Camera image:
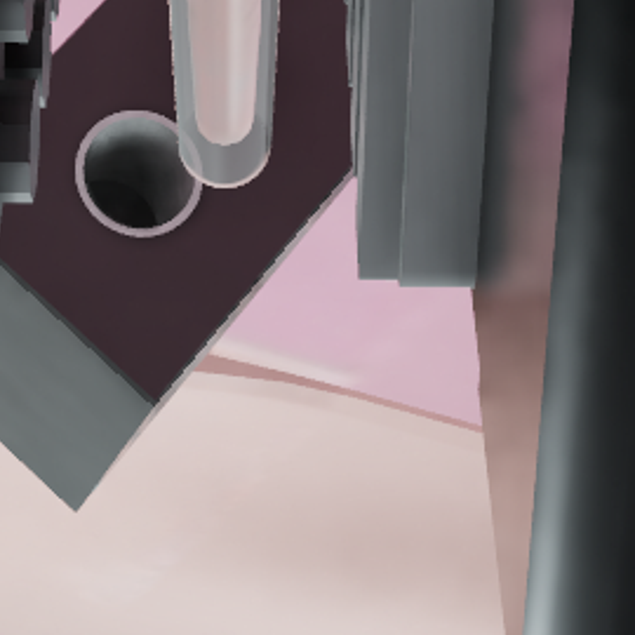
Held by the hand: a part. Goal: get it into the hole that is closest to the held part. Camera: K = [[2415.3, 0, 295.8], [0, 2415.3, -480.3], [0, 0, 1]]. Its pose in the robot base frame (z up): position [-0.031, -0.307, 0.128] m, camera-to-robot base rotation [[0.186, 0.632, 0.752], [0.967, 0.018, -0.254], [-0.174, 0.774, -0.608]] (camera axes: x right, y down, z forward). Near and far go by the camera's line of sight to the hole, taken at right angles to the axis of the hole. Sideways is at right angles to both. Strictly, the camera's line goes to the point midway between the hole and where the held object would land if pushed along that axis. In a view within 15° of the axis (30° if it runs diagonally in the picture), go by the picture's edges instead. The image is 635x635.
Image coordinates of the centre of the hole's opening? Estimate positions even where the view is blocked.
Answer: (139, 172)
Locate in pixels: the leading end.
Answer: (224, 147)
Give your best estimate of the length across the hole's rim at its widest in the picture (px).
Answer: 115
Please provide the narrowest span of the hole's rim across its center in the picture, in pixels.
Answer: 108
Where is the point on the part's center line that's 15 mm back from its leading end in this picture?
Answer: (224, 67)
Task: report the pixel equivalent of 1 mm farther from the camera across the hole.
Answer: 11.0
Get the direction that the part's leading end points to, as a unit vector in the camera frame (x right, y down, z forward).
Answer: [-0.02, 0.58, 0.81]
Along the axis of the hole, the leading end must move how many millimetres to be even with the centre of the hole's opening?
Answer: 32 mm
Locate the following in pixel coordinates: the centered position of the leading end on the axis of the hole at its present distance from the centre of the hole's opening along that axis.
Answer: (222, 24)
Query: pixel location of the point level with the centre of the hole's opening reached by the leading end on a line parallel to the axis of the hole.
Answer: (139, 284)
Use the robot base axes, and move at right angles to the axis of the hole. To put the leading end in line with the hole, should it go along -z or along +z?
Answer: -z
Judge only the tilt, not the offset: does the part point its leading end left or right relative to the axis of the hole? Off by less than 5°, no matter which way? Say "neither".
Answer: right
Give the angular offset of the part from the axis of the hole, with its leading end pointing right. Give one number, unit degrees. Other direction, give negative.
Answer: 11
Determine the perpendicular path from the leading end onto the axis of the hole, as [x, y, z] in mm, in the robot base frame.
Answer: [-0.9, -1.9, -9.5]
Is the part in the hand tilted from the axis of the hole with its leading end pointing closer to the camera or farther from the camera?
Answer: farther
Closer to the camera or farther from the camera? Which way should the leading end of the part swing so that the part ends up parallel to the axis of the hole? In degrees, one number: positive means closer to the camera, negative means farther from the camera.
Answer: 6
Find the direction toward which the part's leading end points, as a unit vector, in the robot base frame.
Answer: [0.97, -0.22, -0.04]
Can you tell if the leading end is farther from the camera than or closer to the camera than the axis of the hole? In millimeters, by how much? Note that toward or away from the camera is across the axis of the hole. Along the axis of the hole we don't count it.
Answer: 8 mm closer
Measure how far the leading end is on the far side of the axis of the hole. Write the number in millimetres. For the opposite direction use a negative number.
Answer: -8
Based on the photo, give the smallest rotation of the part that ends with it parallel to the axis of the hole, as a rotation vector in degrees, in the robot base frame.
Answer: [-1, -2, -13]
